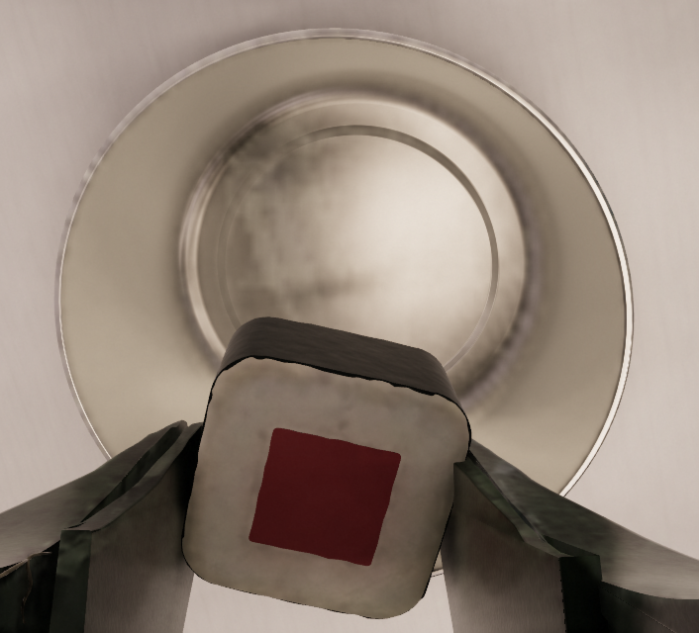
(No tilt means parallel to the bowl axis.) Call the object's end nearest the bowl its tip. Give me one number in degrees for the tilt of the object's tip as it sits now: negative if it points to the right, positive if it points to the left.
+7°

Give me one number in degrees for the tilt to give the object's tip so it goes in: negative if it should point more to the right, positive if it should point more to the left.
-7°

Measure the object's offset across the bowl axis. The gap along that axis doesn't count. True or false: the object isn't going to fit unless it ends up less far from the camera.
True

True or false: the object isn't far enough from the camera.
False

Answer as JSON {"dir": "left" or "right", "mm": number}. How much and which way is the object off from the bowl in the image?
{"dir": "right", "mm": 6.2}

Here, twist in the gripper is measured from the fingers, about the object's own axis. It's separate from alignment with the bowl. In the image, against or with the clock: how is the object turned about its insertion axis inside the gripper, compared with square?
with the clock

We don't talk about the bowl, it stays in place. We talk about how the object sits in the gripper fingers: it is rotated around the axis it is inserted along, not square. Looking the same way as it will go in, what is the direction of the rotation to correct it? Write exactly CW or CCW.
CCW

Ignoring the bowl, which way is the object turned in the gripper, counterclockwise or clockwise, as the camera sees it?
It's turned clockwise in the gripper.

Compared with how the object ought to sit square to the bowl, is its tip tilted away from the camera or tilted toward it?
Away from the camera

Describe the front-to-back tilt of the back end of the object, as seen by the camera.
Leaning toward the camera

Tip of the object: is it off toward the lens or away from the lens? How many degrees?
Away from the lens, 4°
